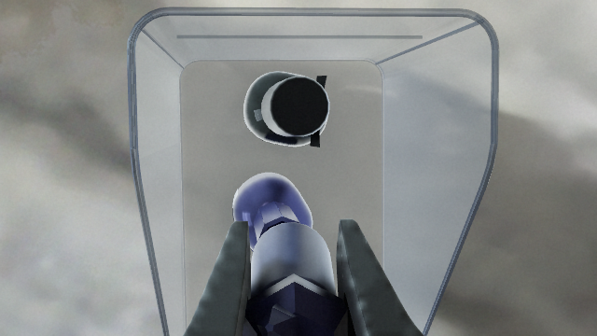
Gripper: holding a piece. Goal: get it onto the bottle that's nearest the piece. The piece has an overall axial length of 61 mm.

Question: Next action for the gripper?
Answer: Swing the piece's back end 4° right and 5° up in the image, pivoting on its leading end. Move the piece 1.8 mm down in the image. Then slide it straight on.
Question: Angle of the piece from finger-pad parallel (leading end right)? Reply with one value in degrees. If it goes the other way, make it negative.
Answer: 1
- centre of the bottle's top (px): [282, 241]
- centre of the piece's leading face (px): [291, 259]
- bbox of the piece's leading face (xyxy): [252, 222, 329, 296]
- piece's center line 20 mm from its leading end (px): [292, 286]
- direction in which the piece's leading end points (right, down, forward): [-0.03, -0.17, 0.99]
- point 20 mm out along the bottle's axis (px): [287, 254]
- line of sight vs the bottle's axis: 11°
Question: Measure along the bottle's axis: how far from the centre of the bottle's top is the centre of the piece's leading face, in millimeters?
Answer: Unclear from nearly end-on: about 22 to 44 mm. A side view would help.
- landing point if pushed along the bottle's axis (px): [282, 235]
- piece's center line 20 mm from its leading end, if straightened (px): [298, 277]
